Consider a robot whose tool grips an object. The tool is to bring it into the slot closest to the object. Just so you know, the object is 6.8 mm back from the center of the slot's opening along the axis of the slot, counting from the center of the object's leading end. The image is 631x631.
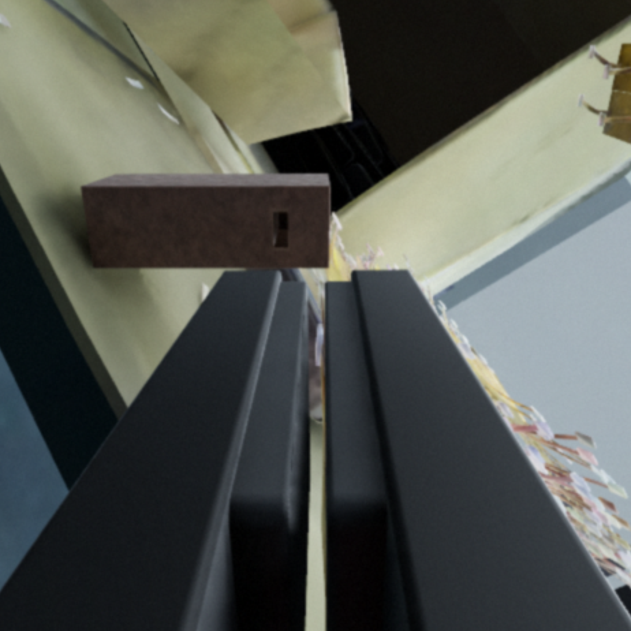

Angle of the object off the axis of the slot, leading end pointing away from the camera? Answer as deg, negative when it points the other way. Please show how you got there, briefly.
Leading end at (320, 288)
50 mm back along its center line: (322, 370)
If it were straight, that would be at (323, 375)
The difference has a component of 5.2 px toward the camera
At about 4.78 px/mm, that's 5.2 / 4.78 = 1.1 mm
Its rear end leans asin(1.1 / 50) = 1° that way, so its leading end points away from the camera
So: 1
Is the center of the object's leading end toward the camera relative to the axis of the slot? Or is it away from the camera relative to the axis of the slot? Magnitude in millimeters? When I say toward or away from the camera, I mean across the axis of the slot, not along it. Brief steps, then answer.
Leading end at (320, 288), slot at (280, 230)
Gap along the axis ≈ 6.8 mm
Pushed straight in, it lands at (320, 281)
Its miss has a component of 47.3 px away from the camera
Scale that way ≈ 3.45 px/mm
Offset = 47.3 / 3.45 = 13.7 mm
So: Away, 13.7 mm
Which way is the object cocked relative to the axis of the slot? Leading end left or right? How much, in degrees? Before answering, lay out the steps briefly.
Leading end at (320, 288)
50 mm back along its center line: (322, 370)
If it were straight, that would be at (323, 375)
The difference has a component of 1.0 px left
At about 5.36 px/mm, that's 1.0 / 5.36 = 0.2 mm
Its rear end leans asin(0.2 / 50) = 0° that way
So: 0 degrees
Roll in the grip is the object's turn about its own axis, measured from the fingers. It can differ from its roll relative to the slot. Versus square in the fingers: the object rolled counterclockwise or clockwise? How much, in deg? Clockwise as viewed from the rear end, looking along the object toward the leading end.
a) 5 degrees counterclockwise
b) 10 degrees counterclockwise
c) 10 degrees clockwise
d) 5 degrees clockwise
d
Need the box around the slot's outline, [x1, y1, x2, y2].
[272, 211, 288, 247]
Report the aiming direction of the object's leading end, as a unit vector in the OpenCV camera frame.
[0.01, -0.34, 0.94]
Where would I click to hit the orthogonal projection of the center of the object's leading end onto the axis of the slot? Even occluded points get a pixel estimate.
(279, 235)
